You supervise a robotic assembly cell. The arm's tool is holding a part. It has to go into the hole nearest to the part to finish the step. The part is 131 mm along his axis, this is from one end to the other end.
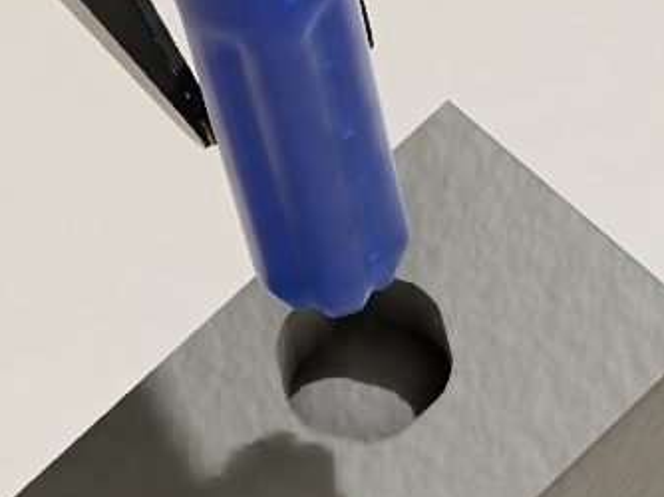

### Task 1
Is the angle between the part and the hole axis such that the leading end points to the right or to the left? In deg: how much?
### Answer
1 deg right
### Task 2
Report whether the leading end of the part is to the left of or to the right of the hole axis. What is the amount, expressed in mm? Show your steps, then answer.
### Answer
Leading end at x=336, y=264, hole at x=363, y=355
Gap along the axis ≈ 19.6 mm
Pushed straight in, it lands at x=357, y=362
Its miss has a component of 6.6 px to the left
Scale that way ≈ 11.38 px/mm
Offset = 6.6 / 11.38 = 0.6 mm
Answer: 0.6 mm left
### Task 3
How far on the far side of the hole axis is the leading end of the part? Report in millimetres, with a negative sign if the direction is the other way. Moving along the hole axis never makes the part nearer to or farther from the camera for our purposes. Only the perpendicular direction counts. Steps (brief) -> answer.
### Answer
Leading end at x=336, y=264, hole at x=363, y=355
Gap along the axis ≈ 19.6 mm
Pushed straight in, it lands at x=357, y=362
Its miss has a component of 5.8 px nearer to the camera
Scale that way ≈ 10.27 px/mm
Offset = 5.8 / 10.27 = 0.6 mm
Answer: -0.6
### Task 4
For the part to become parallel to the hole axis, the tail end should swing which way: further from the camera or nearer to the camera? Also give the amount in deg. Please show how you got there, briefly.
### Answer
Leading end at x=336, y=264
30 mm back along its center line: x=288, y=81
If it were straight, that would be at x=300, y=97
The difference has a component of 18.2 px further from the camera
At about 11.13 px/mm, that's 18.2 / 11.13 = 1.6 mm
Its tail end leans asin(1.6 / 30) = 3° that way, so its leading end points nearer to the camera
Answer: 3 deg nearer
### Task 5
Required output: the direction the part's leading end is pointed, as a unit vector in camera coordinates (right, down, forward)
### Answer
[0.10, 0.50, 0.86]
